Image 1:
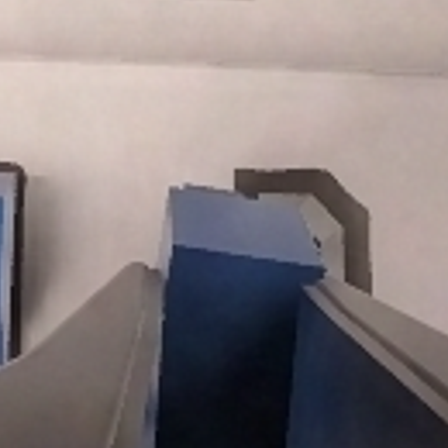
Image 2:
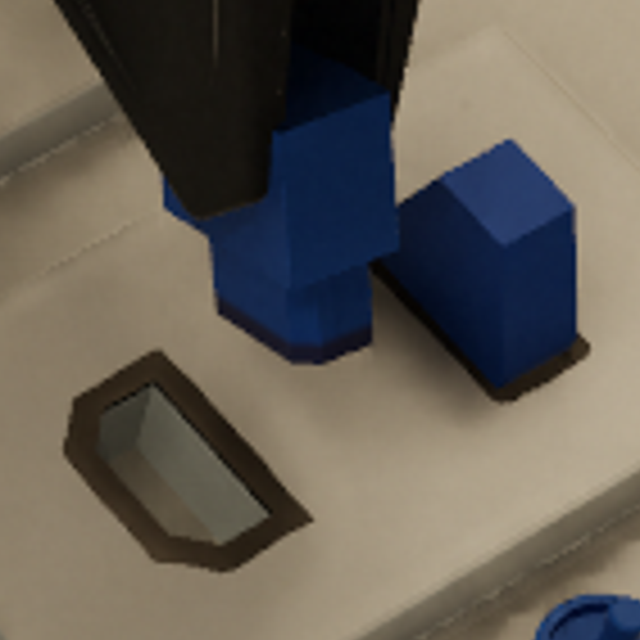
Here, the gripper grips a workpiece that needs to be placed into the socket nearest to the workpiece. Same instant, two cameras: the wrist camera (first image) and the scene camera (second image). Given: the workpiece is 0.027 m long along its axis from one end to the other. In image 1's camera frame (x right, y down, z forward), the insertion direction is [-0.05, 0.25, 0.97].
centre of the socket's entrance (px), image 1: (302, 273)
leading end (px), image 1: (209, 269)
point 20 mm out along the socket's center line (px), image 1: (348, 244)
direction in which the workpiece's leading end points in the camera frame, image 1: [0.04, -0.22, 0.97]
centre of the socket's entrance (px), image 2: (173, 469)
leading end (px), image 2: (288, 324)
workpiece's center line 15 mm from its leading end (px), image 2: (277, 184)
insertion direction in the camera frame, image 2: [-0.04, 0.48, 0.88]
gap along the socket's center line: 12.6 mm
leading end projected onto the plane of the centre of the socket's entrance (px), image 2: (263, 400)
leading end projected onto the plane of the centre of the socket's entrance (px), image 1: (193, 285)
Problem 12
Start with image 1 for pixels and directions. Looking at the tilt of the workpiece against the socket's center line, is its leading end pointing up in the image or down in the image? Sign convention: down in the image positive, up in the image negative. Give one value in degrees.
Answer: -27.5
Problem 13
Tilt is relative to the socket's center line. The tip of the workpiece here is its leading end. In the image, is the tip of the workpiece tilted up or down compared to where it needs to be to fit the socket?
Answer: up
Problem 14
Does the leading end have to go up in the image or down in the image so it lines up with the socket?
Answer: up
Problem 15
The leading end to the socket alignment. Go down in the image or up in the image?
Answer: up
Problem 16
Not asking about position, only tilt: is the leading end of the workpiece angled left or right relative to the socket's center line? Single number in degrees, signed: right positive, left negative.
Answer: 4.9
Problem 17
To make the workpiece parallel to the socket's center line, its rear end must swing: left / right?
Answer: right
